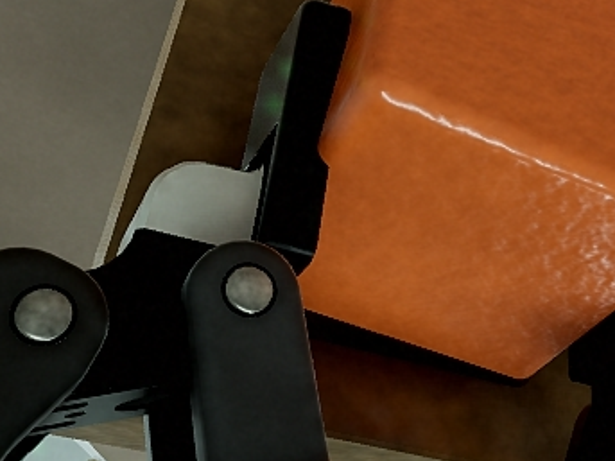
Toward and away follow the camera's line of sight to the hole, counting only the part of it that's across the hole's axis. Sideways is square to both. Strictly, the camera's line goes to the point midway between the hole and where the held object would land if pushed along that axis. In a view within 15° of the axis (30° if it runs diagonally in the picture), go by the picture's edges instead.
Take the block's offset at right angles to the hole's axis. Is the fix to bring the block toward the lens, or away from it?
Away from the lens, 2.6 mm.
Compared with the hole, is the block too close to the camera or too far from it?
Too close
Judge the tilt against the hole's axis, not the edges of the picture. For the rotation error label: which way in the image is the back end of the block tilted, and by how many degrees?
Left, 3°
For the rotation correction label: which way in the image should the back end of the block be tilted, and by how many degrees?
Right, 3°
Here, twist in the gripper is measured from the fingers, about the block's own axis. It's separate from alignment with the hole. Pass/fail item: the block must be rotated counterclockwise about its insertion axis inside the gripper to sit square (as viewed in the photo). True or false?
True
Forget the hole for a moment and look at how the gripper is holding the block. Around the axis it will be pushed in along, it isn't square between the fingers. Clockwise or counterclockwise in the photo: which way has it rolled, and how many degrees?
clockwise, 6 degrees
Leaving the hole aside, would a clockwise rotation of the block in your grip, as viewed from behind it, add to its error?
Yes
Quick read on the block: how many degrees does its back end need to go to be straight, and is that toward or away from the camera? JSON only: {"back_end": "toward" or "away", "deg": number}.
{"back_end": "toward", "deg": 4}
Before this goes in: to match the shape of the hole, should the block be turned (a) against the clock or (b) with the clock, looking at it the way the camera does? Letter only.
a
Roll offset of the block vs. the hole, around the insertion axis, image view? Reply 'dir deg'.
cw 5
